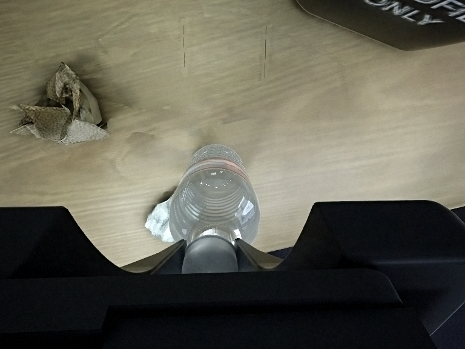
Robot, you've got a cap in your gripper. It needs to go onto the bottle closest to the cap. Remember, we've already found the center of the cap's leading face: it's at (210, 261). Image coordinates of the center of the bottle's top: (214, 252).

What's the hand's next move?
Swing the cap's rear end 5 degrees away from the camera, pivoting on its leading end. Move the cap 2.5 mm toward the camera. Then slide it straight on.
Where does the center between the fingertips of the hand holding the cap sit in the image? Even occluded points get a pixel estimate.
(208, 245)
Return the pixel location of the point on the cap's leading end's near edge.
(211, 234)
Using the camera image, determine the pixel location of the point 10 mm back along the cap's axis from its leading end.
(210, 271)
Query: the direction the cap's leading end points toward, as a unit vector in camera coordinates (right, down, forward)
[-0.06, -0.16, 0.99]
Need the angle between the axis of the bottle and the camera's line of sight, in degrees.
30 degrees
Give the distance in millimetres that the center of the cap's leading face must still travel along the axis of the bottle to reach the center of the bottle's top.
4.7 mm
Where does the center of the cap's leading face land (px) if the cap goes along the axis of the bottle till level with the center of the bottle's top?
(210, 256)
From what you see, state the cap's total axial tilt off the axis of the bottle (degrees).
5 degrees
